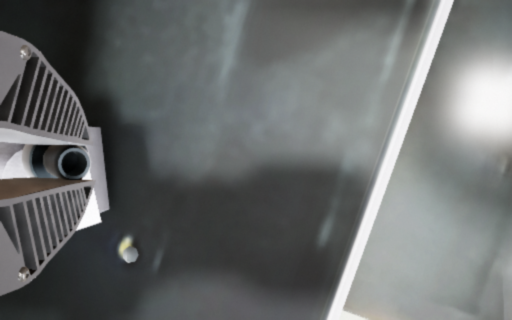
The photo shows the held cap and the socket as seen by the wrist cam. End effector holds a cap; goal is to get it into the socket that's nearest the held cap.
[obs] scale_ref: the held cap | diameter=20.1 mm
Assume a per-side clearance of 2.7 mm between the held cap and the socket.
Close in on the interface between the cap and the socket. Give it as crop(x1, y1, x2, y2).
crop(0, 30, 220, 250)
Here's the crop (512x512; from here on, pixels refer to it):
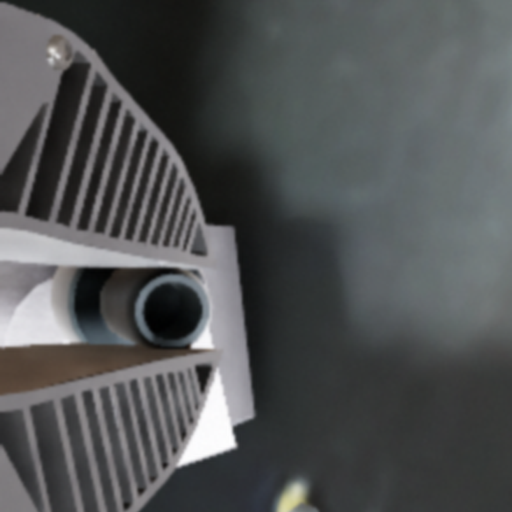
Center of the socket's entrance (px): (89, 351)
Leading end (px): (118, 295)
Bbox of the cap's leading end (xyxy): [48, 229, 185, 361]
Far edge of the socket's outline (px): (169, 353)
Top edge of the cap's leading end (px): (123, 230)
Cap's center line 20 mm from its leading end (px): (152, 305)
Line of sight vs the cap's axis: 13°
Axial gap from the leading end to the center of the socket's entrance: 4.2 mm
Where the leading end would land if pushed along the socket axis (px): (108, 295)
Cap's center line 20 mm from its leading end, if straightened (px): (173, 295)
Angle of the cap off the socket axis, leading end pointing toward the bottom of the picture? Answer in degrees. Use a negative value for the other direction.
-4
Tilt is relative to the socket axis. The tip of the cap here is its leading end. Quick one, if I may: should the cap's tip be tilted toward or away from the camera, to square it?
Toward
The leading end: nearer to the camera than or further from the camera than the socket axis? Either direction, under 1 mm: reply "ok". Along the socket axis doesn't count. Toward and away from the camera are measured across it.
Further
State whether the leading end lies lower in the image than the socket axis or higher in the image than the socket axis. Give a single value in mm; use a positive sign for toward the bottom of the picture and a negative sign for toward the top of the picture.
-8.8
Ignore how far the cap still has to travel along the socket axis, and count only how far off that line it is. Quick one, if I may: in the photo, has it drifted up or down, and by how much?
Up, 8.8 mm
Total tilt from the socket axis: 9°
